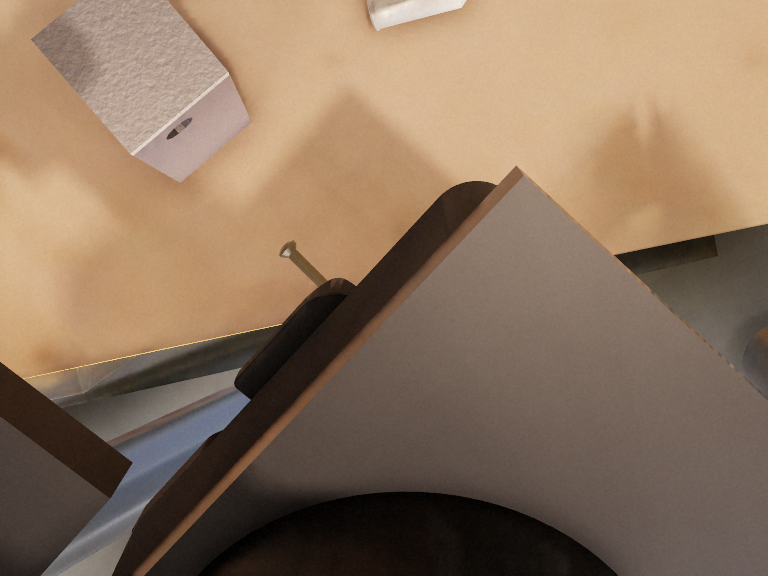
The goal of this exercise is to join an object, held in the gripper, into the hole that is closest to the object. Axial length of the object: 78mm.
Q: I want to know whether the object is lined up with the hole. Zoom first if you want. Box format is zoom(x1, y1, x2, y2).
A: zoom(90, 80, 360, 350)
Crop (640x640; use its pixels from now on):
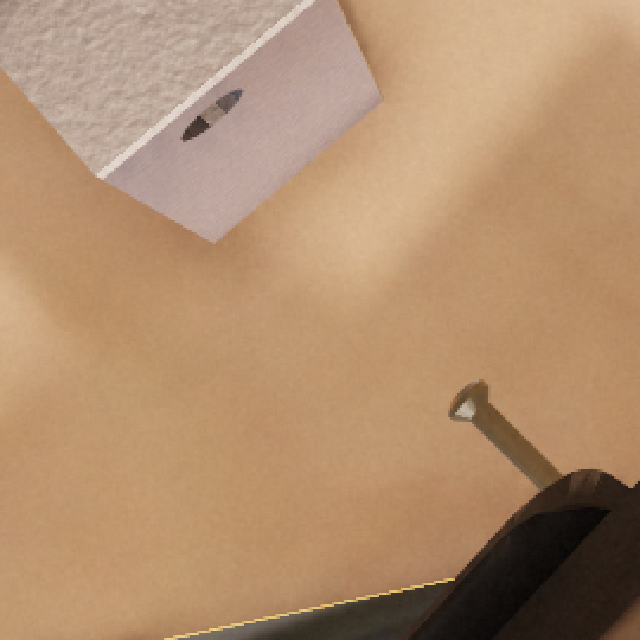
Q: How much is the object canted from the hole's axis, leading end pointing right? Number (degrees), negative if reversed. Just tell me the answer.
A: -4
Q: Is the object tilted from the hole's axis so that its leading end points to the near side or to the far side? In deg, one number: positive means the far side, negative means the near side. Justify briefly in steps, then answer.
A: If it were straight, the object would be seen about 88° from end-on
It's seen about 78° from end-on
Its back end leans 88 - 78 = 10° to the near side, so its leading end points to the far side
Answer: 10
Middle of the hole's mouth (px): (212, 115)
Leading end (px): (462, 394)
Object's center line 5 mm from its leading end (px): (500, 431)
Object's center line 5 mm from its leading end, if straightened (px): (497, 435)
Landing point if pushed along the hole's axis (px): (221, 114)
